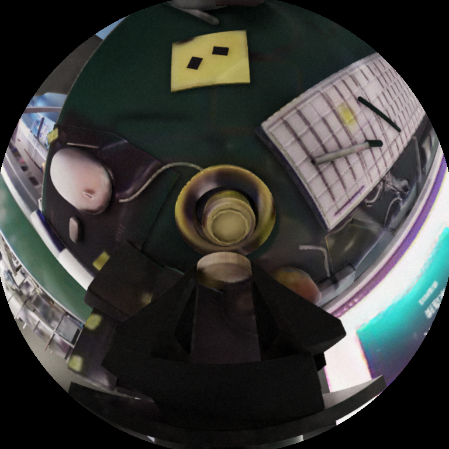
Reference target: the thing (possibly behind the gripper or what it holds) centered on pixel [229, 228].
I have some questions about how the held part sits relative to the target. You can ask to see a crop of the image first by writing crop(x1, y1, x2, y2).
crop(180, 180, 300, 300)
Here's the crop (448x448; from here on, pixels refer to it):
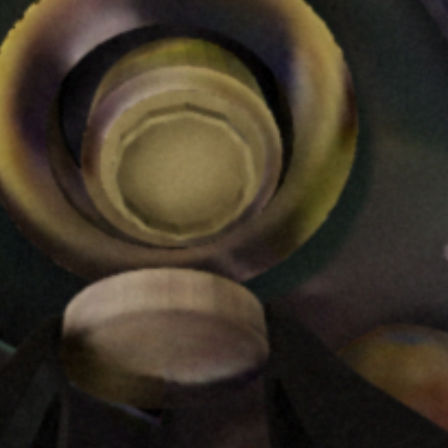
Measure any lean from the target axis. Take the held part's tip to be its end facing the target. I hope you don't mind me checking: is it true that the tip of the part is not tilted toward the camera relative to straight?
No
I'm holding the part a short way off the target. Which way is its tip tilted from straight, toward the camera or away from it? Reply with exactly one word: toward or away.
toward
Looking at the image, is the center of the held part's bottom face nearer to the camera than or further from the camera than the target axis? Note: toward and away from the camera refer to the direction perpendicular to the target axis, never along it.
further
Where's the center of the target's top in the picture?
[183, 179]
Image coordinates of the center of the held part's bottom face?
[164, 329]
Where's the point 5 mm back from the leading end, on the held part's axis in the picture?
[164, 350]
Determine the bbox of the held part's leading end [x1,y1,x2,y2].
[63, 268, 264, 375]
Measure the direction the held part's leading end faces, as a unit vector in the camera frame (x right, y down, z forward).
[-0.02, -0.68, 0.74]
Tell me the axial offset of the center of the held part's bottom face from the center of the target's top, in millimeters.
34.8 mm
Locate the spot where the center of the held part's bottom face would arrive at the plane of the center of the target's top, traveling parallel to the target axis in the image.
[162, 232]
